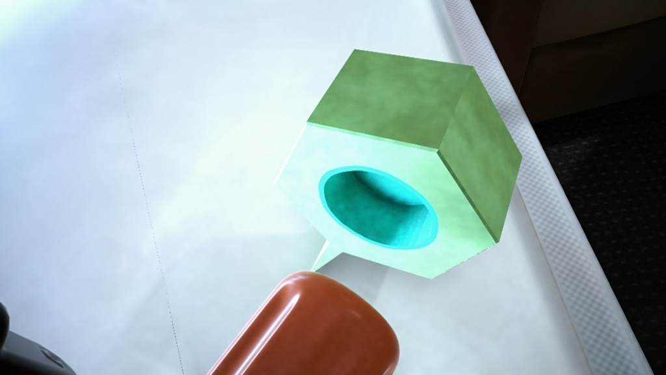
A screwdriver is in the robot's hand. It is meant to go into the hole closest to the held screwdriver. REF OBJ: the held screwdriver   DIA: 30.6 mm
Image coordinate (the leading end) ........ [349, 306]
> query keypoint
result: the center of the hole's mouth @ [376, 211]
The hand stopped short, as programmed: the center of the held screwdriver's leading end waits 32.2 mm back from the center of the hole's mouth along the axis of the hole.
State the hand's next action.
Tilt the screwdriver's tail end 11 degrees right and 7 degrees closer to the camera, pivoting on its leading end. Shift the screwdriver 0.0038 m left and 0.0103 m farther from the camera. Then slide it straight in.

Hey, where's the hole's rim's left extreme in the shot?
[323, 186]

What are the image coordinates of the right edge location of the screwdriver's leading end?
[401, 344]

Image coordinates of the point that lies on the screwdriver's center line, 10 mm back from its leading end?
[322, 344]

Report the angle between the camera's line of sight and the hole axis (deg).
57

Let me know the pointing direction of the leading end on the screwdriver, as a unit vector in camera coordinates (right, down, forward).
[0.58, -0.70, 0.41]

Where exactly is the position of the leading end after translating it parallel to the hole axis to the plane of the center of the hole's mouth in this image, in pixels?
[398, 197]

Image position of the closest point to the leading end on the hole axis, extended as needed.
[327, 313]
